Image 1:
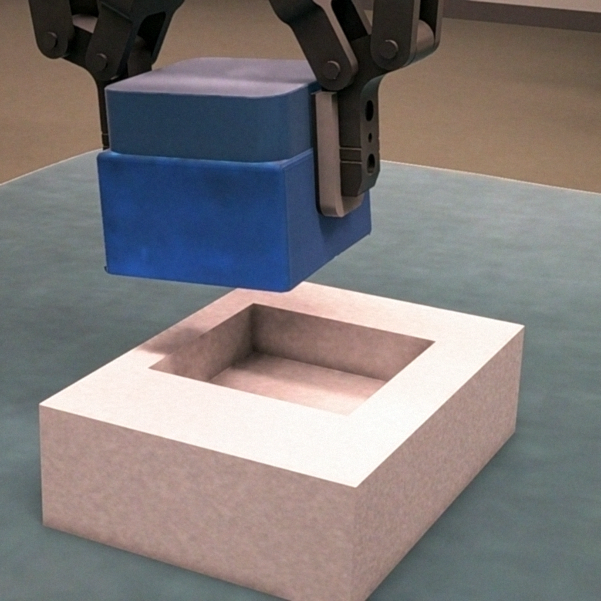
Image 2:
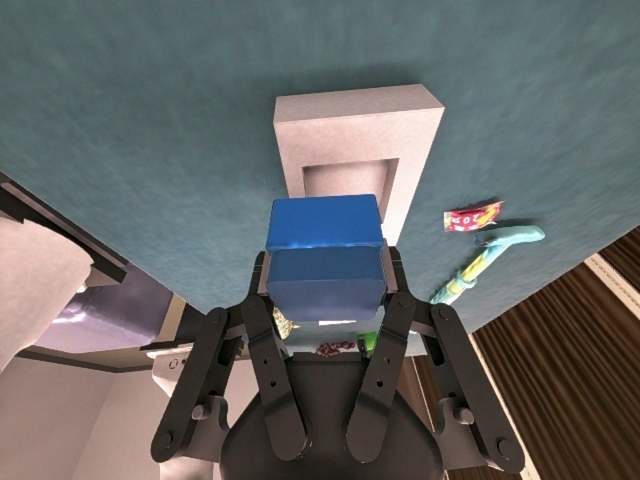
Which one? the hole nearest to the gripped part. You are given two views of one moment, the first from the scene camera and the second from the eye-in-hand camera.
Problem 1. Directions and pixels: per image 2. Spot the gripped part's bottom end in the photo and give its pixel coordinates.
(326, 229)
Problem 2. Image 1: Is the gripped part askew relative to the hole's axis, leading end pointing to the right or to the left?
right
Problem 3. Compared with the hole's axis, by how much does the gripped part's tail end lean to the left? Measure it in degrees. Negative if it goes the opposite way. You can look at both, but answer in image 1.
4.4
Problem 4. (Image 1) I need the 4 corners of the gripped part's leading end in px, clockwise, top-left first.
(104, 273), (203, 220), (372, 235), (287, 293)
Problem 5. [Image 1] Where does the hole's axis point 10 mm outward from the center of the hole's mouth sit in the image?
(297, 325)
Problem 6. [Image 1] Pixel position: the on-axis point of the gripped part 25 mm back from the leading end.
(237, 177)
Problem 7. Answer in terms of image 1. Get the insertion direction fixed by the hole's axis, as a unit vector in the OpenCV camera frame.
[-0.03, 0.94, 0.34]
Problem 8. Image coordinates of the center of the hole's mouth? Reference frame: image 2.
(348, 199)
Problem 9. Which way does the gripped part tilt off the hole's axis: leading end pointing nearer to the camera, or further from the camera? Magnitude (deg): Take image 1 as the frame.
nearer, 1.5°
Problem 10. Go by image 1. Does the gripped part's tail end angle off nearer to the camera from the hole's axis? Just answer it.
no
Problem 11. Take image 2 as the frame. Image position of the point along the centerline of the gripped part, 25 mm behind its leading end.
(326, 258)
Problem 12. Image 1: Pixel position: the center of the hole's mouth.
(296, 354)
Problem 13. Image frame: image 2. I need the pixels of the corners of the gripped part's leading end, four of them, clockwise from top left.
(273, 199), (375, 193), (366, 251), (291, 254)
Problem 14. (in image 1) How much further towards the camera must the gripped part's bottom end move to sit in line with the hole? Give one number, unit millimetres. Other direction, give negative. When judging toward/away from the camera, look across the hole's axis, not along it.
10
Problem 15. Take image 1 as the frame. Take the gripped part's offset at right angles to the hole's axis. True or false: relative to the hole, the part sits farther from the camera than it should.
True
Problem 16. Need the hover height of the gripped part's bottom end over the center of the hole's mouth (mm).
30 mm
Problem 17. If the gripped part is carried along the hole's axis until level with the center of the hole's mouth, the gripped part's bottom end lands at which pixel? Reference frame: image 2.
(323, 201)
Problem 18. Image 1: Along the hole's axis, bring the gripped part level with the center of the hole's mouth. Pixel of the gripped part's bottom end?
(240, 341)
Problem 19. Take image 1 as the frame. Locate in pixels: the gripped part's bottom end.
(242, 253)
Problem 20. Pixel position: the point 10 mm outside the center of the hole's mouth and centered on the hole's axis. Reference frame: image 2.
(350, 208)
